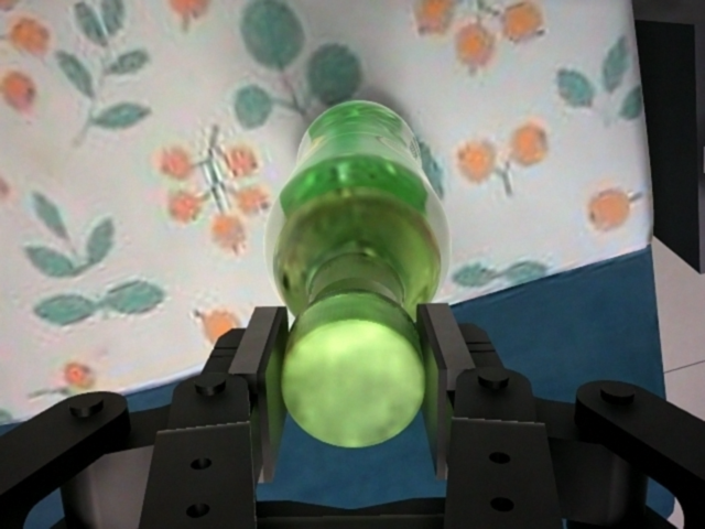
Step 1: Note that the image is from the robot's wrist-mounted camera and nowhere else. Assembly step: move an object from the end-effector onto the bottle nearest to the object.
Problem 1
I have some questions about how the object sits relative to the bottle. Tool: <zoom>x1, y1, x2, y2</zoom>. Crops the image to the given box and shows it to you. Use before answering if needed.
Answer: <zoom>230, 220, 470, 460</zoom>
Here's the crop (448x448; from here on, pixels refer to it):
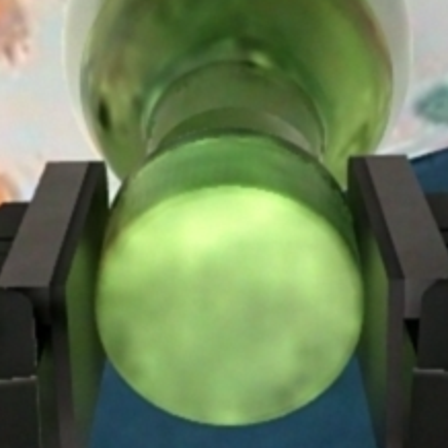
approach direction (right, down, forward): [0.02, -0.36, 0.93]
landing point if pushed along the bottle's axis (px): x=232, y=166
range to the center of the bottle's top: 17.9 cm
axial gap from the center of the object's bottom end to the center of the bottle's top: 22.3 mm
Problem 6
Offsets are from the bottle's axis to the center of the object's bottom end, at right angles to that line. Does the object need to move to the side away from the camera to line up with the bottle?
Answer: Yes
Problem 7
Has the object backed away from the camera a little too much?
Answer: No
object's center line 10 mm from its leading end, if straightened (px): x=229, y=286
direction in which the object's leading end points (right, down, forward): [0.01, -0.31, 0.95]
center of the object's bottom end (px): x=230, y=244
